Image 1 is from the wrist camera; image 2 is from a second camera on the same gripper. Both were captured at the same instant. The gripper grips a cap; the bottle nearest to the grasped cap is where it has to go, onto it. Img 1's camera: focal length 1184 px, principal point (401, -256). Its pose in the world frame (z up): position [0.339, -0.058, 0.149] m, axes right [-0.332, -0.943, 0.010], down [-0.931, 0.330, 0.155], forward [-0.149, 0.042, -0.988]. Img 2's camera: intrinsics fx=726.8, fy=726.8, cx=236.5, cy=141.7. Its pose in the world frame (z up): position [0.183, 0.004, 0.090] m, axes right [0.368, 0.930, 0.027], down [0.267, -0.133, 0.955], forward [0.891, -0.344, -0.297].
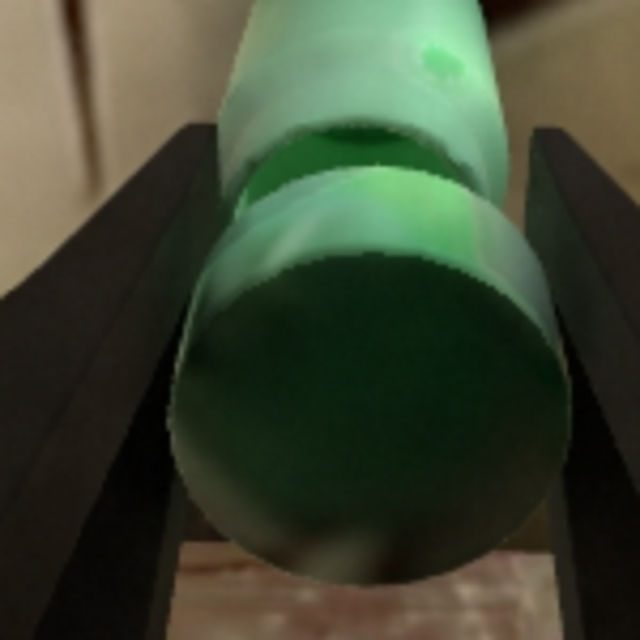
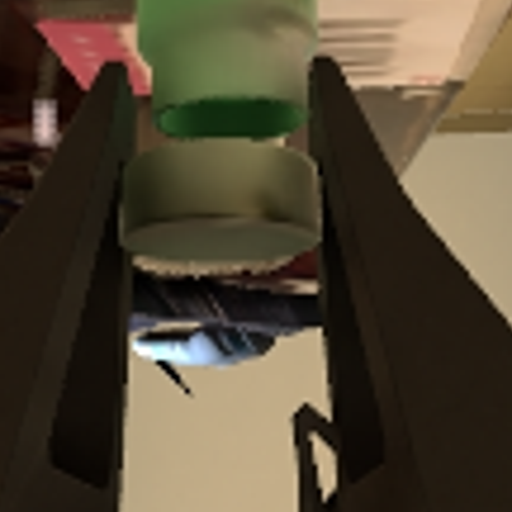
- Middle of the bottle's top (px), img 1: (355, 245)
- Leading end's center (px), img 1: (371, 322)
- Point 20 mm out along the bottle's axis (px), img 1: (347, 404)
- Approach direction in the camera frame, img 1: [-0.01, -0.15, 0.99]
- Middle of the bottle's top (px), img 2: (230, 122)
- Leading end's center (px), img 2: (220, 173)
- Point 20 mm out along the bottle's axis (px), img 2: (233, 249)
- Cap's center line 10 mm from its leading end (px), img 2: (221, 237)
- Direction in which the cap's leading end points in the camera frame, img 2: [-0.01, -0.93, 0.37]
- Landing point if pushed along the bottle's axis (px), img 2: (219, 120)
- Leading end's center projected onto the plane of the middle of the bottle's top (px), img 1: (373, 261)
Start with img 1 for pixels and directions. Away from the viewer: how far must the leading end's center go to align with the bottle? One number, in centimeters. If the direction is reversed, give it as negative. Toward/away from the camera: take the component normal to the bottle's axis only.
-0.15
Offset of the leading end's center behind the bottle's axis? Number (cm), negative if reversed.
0.15
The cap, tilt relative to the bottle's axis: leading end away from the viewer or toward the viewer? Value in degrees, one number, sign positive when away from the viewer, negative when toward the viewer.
-5
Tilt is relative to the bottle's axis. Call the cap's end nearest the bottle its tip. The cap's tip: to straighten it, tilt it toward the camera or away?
Away, by 5°.
